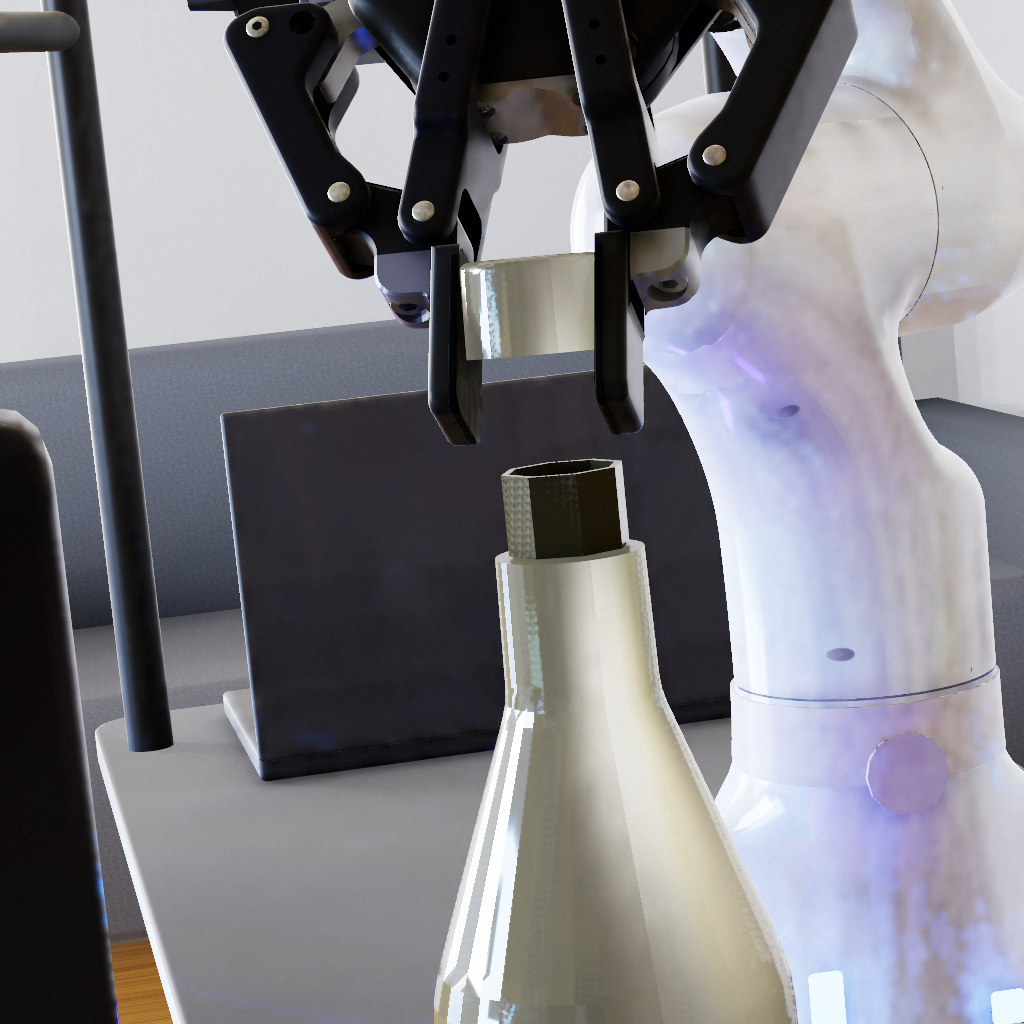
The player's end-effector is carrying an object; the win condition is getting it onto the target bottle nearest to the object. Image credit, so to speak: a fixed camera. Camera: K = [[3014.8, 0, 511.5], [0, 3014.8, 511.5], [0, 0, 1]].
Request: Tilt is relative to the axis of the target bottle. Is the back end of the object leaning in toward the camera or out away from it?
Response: away
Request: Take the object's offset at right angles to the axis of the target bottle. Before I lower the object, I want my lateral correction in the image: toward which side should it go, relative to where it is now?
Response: The right.
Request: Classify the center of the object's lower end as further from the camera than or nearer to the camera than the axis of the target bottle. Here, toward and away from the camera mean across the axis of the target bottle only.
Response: Further
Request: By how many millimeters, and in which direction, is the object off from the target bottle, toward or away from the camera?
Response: 12.0 mm away from the camera
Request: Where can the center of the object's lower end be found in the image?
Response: [539, 353]
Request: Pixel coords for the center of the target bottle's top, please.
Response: [561, 468]
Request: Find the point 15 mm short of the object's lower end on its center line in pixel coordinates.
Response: [532, 281]
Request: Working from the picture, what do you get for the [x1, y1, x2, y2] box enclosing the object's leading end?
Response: [465, 347, 612, 360]
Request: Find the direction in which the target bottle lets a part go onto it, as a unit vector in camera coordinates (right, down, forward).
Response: [0.10, 0.99, 0.13]
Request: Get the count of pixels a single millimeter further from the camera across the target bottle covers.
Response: 0.6
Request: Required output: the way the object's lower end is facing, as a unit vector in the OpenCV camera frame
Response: [0.09, 0.99, 0.06]
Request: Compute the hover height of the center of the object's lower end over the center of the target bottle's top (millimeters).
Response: 22.8 mm
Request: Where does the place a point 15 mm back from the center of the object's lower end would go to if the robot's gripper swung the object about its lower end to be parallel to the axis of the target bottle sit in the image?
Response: [532, 281]
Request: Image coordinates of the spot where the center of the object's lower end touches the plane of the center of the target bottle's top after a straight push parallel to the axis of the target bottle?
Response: [549, 462]
